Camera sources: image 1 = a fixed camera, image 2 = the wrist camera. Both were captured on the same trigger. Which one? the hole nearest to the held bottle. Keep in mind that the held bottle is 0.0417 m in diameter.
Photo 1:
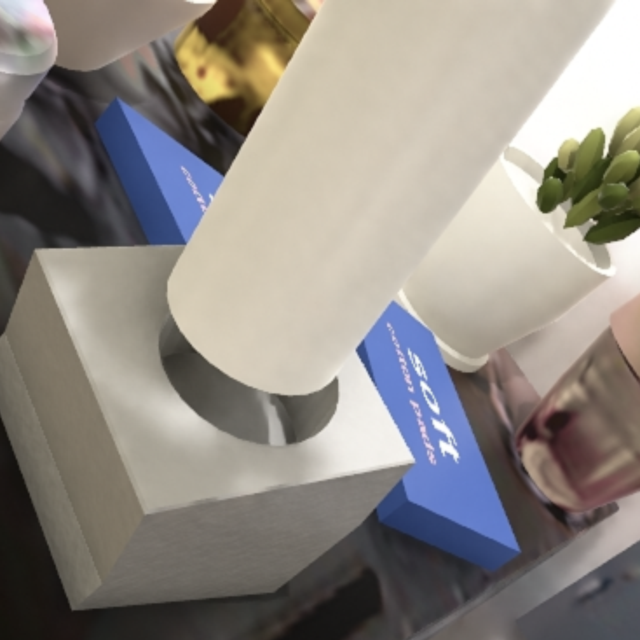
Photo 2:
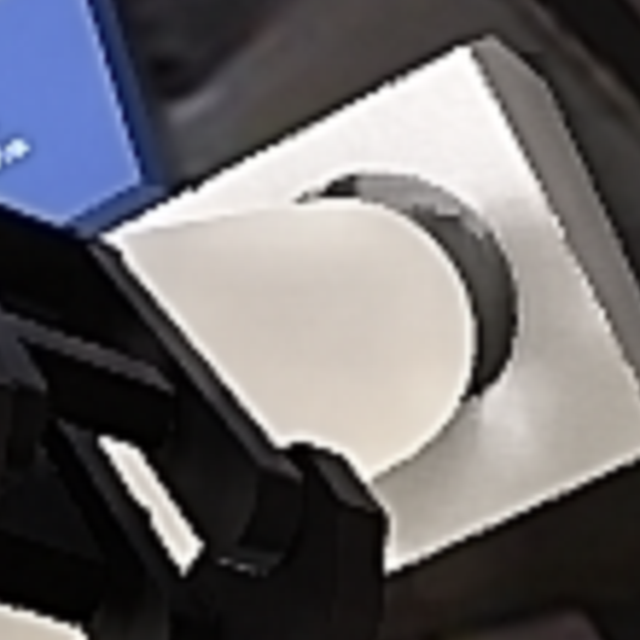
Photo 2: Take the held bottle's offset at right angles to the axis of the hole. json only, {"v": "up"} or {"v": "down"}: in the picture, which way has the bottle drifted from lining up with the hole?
{"v": "down"}

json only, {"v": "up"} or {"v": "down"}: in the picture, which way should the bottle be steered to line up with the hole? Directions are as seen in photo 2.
{"v": "up"}

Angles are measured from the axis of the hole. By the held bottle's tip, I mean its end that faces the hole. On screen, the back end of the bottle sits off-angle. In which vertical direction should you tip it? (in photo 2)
Down

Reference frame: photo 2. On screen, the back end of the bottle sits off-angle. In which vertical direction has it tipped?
Up

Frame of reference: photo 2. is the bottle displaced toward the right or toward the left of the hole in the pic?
toward the left

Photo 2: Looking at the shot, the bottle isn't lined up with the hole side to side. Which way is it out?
Left

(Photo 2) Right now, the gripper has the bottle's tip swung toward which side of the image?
Right

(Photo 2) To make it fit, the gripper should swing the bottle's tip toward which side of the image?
Left
